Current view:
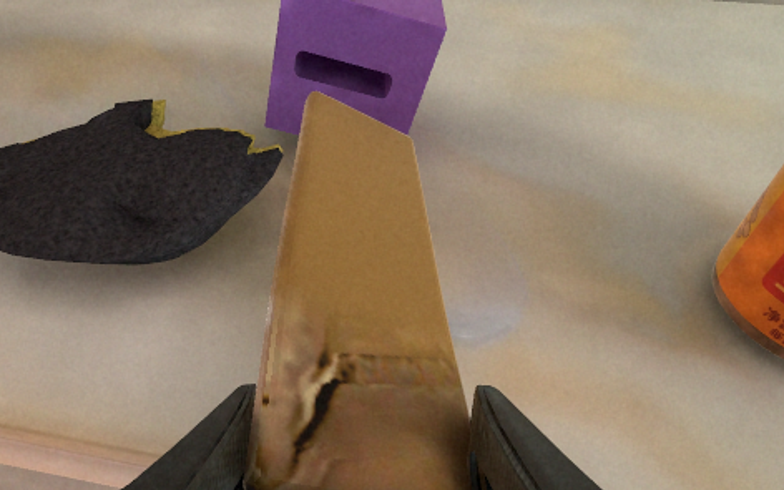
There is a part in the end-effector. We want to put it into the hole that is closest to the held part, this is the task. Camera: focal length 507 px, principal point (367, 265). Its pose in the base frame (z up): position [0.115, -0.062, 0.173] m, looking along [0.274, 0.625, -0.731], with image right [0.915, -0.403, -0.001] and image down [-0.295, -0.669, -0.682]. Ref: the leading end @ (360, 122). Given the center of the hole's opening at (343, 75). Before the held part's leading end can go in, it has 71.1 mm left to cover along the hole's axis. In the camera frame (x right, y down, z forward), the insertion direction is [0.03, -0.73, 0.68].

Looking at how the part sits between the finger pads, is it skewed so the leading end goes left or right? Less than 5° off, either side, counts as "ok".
ok
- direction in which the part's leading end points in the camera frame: [-0.03, -0.66, 0.75]

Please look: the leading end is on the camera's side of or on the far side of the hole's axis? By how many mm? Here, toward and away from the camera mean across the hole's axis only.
18 mm to the camera's side

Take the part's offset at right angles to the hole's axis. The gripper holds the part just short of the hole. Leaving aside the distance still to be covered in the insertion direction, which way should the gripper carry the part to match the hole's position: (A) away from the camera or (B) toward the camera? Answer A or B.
A
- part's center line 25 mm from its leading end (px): (361, 153)

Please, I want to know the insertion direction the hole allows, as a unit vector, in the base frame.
[0.43, 0.90, 0.00]

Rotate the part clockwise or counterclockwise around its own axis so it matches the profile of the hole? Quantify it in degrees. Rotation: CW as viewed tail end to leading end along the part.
13° counterclockwise

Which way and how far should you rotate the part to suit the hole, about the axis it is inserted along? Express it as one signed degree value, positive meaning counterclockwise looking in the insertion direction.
+13°

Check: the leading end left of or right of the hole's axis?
right

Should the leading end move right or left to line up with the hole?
left

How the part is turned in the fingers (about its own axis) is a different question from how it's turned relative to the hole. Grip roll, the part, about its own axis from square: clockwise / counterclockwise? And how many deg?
28° clockwise

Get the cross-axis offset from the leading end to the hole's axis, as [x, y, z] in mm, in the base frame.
[-10.3, 4.9, -16.6]
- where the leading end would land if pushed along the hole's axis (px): (365, 42)

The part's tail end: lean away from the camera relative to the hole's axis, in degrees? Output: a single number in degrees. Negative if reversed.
-6

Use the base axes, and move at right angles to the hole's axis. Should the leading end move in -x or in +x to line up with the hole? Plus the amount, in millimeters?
10 mm -x
